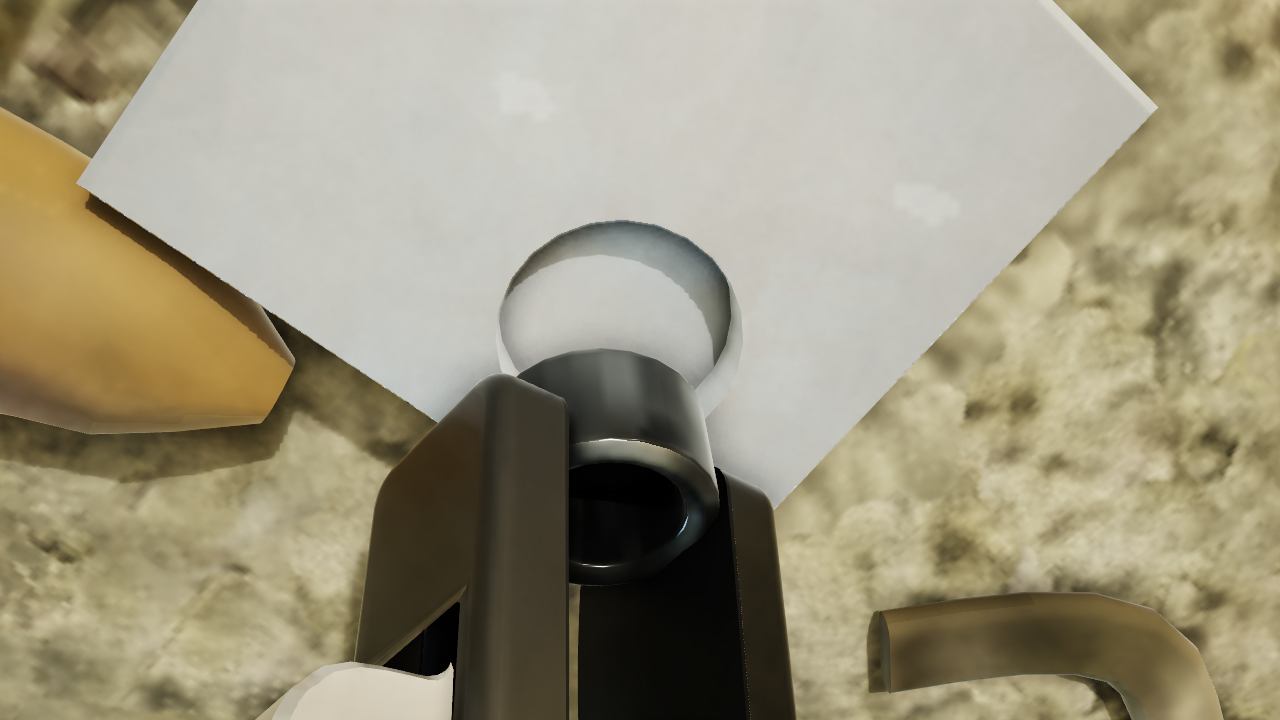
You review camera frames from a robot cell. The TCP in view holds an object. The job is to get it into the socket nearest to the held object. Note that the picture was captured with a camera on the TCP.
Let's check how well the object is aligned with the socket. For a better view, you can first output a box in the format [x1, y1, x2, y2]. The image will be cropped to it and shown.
[270, 170, 820, 720]
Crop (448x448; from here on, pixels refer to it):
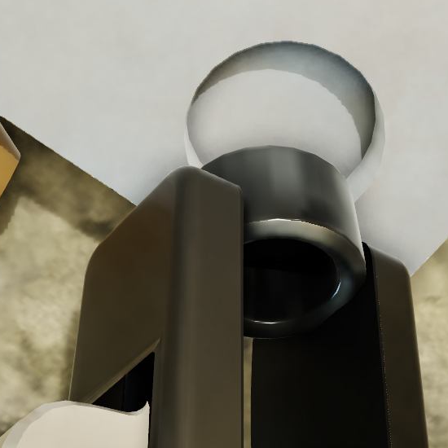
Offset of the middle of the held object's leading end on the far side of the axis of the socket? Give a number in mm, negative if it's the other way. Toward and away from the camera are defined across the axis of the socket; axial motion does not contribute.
+5.7
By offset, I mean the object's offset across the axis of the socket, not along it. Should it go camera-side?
Yes.
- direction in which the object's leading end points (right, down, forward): [-0.10, -0.68, 0.73]
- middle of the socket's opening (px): x=285, y=138
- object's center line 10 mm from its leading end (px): x=273, y=273
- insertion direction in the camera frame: [-0.09, -0.39, 0.92]
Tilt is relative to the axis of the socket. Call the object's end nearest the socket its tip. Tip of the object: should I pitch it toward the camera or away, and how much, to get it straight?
Away, 20.0°
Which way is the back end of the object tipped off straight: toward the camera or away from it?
The back end is tipped away from the camera.
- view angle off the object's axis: 46.4°
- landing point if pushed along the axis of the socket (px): x=264, y=186
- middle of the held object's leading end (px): x=266, y=206
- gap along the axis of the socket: 5.5 mm
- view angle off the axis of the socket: 22.4°
